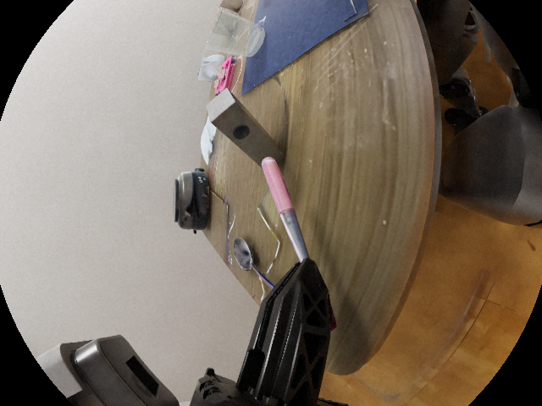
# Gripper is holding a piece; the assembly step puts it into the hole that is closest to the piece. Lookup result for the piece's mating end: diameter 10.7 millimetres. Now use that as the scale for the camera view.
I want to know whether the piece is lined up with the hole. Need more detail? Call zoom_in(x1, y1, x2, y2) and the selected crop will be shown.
zoom_in(180, 90, 310, 220)
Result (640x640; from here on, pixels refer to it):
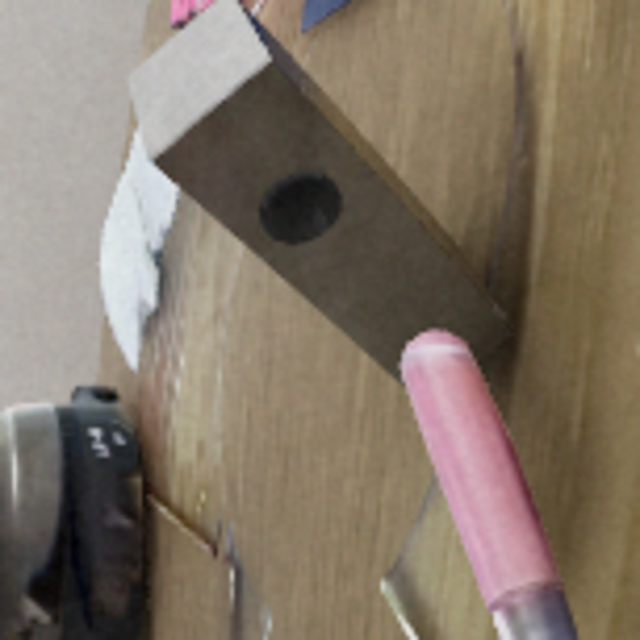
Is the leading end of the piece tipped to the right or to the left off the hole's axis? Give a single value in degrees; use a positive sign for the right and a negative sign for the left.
6
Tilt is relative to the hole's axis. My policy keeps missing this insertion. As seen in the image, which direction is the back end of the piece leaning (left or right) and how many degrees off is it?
Left, 6 degrees
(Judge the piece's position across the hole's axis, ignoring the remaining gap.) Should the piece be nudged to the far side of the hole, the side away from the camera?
No
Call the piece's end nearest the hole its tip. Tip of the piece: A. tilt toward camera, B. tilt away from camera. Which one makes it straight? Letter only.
B
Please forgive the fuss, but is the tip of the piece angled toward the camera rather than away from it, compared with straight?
Yes
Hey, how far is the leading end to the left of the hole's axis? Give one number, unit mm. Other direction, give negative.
-8
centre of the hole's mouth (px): [300, 208]
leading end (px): [427, 341]
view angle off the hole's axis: 34 degrees
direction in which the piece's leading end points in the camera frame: [-0.29, -0.85, 0.43]
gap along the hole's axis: 33 mm
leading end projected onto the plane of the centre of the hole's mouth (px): [362, 224]
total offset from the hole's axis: 12 mm
